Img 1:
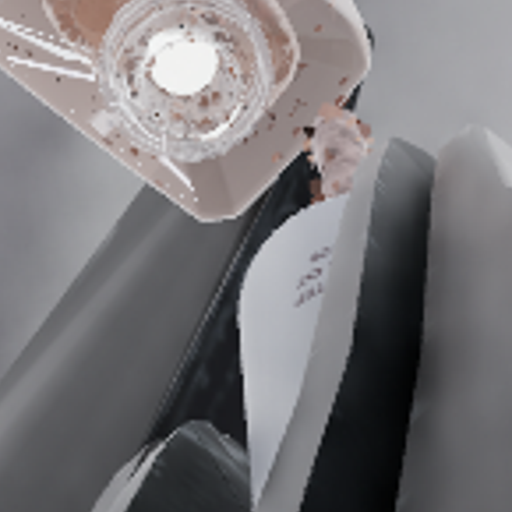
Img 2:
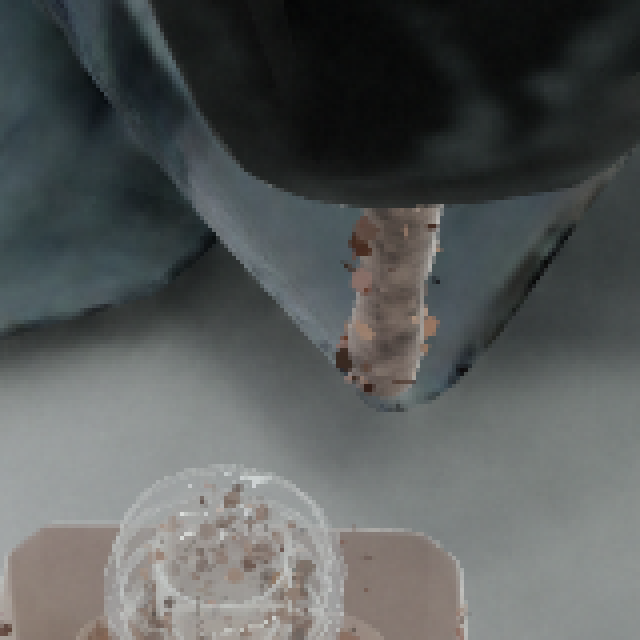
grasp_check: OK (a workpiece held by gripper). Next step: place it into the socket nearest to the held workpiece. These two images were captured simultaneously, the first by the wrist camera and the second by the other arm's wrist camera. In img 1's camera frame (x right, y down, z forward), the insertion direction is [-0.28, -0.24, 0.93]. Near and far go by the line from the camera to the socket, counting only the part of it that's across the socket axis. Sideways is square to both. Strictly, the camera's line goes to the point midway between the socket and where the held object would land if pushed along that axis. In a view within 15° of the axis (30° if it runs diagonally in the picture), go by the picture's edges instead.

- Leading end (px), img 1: (333,122)
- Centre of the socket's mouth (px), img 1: (191,87)
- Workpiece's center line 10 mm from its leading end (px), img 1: (345,186)
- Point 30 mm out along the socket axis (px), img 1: (246,233)
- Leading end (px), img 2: (374,372)
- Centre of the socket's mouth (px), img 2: (222,547)
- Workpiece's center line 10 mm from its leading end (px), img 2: (389,249)
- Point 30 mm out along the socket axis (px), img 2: (217,77)
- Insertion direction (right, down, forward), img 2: [-0.01, 0.58, 0.81]
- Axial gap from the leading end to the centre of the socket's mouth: 7.2 mm
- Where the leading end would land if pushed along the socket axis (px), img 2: (367,467)
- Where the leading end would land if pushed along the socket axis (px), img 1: (316,92)
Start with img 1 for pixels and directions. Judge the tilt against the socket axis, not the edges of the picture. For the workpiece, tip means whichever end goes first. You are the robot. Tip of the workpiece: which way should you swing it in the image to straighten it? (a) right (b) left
b
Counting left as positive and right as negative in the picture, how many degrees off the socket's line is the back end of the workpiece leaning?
7°
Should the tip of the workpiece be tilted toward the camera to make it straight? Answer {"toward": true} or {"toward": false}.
{"toward": false}
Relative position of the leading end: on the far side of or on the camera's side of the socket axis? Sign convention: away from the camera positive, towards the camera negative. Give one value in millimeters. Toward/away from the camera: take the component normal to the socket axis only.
4.2
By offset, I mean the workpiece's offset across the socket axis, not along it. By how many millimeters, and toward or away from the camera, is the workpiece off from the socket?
4.2 mm away from the camera.
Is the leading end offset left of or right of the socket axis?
Right
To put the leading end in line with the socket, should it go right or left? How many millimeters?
Left, 7.6 mm
